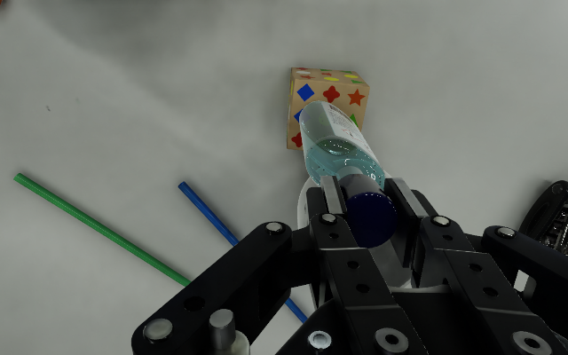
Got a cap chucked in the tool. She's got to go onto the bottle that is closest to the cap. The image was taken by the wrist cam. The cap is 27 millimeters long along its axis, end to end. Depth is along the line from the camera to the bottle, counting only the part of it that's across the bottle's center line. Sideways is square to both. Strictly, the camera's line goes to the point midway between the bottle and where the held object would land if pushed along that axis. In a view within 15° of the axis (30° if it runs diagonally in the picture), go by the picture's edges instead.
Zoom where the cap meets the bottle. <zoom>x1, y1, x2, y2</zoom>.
<zoom>310, 150, 420, 260</zoom>
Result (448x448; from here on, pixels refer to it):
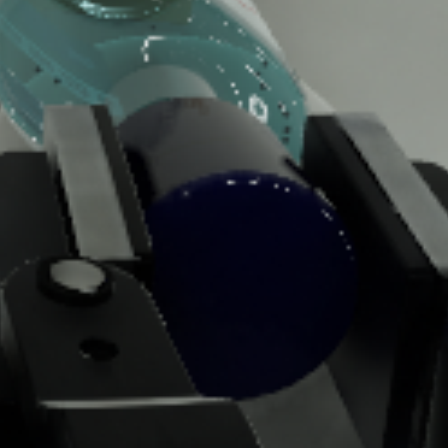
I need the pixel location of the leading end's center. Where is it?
[186, 195]
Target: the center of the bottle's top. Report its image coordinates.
[160, 121]
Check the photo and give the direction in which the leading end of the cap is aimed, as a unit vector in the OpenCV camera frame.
[0.00, -0.30, 0.95]
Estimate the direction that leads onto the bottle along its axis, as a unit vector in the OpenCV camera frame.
[-0.01, -0.42, 0.91]
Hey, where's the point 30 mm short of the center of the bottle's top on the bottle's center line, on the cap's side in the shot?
[206, 237]
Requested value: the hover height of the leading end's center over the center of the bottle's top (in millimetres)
21.5
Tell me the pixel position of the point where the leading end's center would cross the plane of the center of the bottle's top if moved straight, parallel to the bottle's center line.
[156, 116]
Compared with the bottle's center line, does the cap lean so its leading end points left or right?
Left
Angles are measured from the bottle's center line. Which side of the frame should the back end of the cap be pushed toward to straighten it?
Left
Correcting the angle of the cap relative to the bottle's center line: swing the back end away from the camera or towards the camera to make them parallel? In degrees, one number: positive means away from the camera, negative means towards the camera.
+7
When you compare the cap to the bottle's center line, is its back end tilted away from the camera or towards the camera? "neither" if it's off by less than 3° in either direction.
Towards
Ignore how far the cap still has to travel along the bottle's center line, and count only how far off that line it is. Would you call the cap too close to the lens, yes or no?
Yes
